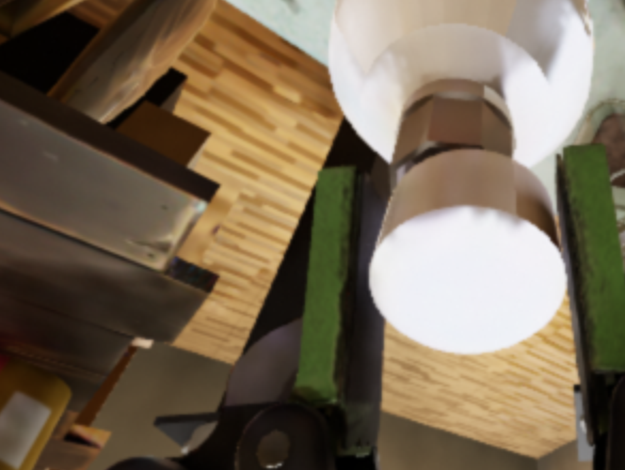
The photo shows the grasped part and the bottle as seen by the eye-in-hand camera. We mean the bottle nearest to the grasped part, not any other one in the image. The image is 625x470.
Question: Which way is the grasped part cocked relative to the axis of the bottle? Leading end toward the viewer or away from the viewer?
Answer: away
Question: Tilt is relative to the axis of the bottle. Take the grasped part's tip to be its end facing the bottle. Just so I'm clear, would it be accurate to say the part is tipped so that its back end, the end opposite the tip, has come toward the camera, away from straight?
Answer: Yes
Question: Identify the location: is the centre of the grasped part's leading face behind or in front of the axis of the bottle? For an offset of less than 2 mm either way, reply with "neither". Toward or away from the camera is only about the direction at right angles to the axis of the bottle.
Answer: neither
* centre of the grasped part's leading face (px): (471, 222)
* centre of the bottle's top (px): (451, 192)
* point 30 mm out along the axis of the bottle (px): (439, 308)
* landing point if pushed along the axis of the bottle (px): (473, 191)
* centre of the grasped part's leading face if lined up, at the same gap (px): (448, 222)
